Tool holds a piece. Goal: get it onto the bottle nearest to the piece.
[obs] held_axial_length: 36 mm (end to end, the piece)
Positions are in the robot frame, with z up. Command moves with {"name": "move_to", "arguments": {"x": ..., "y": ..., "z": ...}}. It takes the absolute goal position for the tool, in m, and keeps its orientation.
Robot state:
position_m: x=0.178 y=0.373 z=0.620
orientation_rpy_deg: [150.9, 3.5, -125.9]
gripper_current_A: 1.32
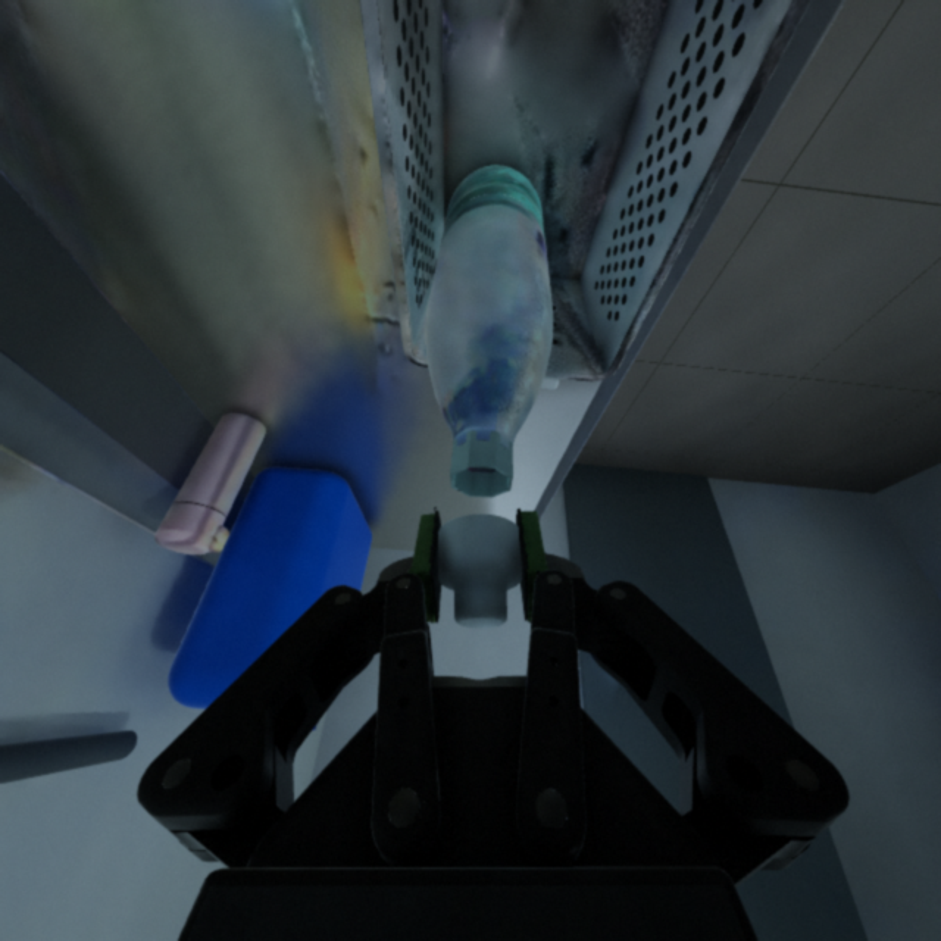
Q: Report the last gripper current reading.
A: 1.32 A

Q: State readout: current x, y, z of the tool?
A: x=0.178 y=0.373 z=0.620
